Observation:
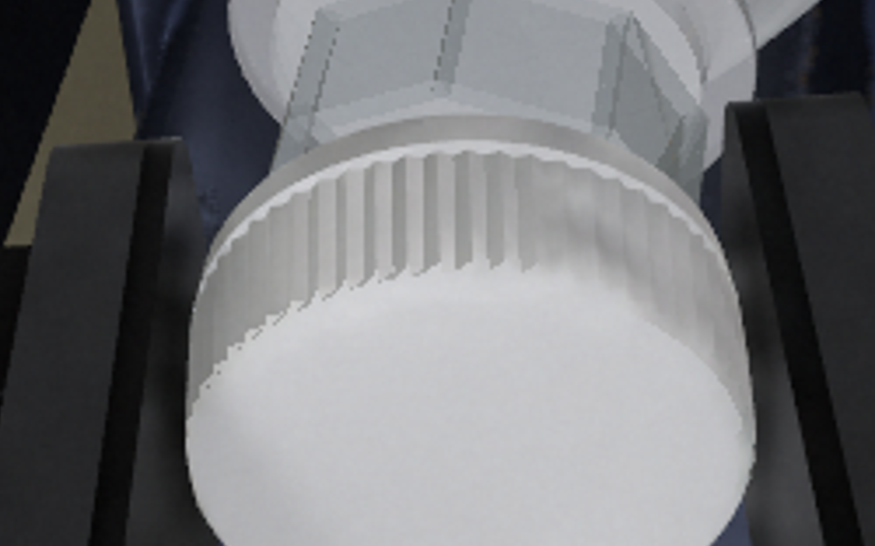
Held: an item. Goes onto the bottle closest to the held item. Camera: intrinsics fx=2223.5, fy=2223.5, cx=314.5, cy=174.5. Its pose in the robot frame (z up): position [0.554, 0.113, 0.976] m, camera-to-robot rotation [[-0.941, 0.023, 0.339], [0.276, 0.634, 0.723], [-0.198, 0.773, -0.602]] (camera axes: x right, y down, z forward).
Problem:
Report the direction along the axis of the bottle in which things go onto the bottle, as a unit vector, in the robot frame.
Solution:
[0.00, 0.00, -1.00]
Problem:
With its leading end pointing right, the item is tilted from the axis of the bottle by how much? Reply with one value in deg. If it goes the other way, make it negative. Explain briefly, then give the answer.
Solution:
Leading end at (462, 308)
10 mm back along its center line: (467, 449)
If it were straight, that would be at (432, 463)
The difference has a component of 31.1 px right
At about 19.28 px/mm, that's 31.1 / 19.28 = 1.6 mm
Its back end leans asin(1.6 / 10) = 9° that way, so its leading end points left
=> -9
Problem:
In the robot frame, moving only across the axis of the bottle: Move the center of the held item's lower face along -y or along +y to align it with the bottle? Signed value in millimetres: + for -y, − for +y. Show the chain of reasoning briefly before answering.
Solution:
Move right ≈ -0.4 mm, along [-0.94, 0.34, 0.00]
Move farther from the camera ≈ -2.7 mm, along [0.34, 0.94, 0.00]
y: -0.4 × 0.34 + -2.7 × 0.94 = -2.7 mm
=> 2.7
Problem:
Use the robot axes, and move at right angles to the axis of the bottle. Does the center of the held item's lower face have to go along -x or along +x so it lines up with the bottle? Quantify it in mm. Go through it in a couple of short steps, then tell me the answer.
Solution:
Move right ≈ -0.4 mm, along [-0.94, 0.34, 0.00]
Move farther from the camera ≈ -2.7 mm, along [0.34, 0.94, 0.00]
x: -0.4 × -0.94 + -2.7 × 0.34 = -0.5 mm
=> -x, 0.5 mm
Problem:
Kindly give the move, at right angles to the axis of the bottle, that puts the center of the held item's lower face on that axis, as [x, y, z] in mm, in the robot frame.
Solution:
[-0.5, -2.6, 0.0]
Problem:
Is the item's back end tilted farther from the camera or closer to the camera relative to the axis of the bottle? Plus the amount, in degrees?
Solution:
Closer, 10 degrees
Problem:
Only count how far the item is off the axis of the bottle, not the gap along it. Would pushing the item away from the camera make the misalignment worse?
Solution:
Yes
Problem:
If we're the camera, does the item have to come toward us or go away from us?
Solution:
toward us
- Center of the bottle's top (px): (471, 225)
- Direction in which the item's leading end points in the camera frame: [0.02, -0.68, 0.73]
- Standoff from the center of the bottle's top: 3.8 mm
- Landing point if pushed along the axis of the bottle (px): (473, 254)
